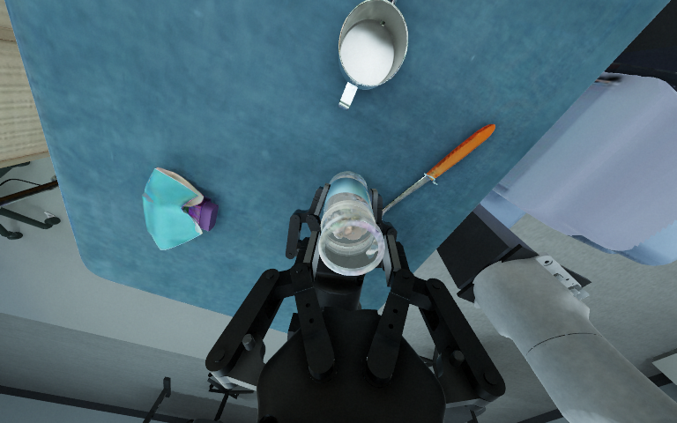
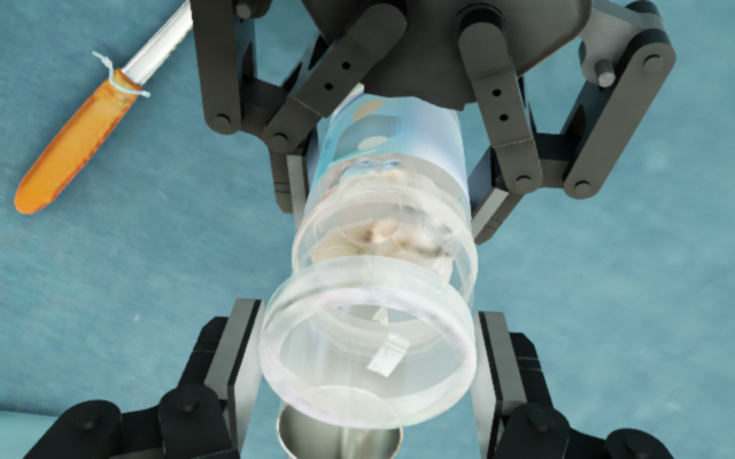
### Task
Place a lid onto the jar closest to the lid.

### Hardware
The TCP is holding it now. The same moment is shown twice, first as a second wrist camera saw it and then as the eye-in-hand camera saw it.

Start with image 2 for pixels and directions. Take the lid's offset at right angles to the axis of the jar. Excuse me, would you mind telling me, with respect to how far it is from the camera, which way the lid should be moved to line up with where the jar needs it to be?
Nearer the camera
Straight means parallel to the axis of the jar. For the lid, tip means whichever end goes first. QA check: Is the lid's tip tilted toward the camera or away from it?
The tip is tilted 8° toward the camera.
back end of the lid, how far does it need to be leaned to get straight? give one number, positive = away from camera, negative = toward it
-8°
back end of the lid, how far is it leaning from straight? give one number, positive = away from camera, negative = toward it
+8°
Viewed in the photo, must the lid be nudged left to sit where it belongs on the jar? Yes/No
No
